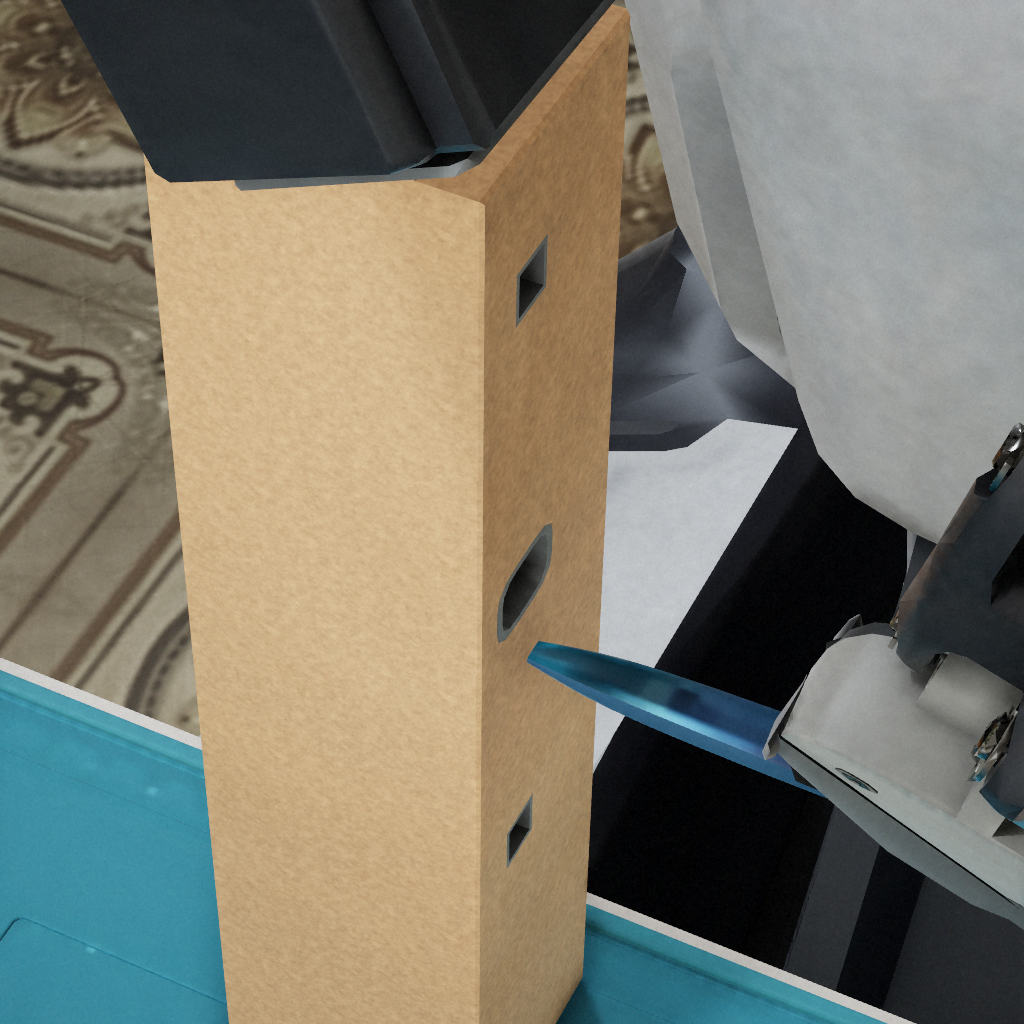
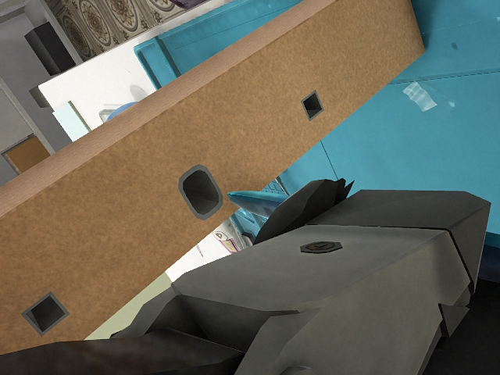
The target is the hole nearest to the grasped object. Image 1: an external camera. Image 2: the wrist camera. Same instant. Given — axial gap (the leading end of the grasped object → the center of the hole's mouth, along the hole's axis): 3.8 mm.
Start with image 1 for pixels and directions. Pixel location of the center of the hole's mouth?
(525, 582)

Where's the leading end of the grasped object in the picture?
(533, 651)

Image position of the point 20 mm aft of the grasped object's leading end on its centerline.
(679, 707)

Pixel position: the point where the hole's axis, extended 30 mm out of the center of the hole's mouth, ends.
(747, 664)

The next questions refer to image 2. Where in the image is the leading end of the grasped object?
(230, 197)

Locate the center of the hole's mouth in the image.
(201, 192)

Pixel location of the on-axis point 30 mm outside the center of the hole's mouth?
(263, 205)

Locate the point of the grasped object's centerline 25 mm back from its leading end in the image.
(284, 209)

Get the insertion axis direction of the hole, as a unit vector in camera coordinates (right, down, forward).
[-0.57, -0.10, 0.81]

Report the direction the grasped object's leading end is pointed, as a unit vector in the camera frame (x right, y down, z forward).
[-0.57, -0.10, 0.81]

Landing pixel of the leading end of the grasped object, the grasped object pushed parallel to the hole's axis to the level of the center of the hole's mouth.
(223, 195)

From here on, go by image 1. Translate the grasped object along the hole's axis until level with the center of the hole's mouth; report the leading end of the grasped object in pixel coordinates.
(505, 641)

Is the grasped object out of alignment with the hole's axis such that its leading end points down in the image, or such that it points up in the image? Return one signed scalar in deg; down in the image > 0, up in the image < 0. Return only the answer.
0
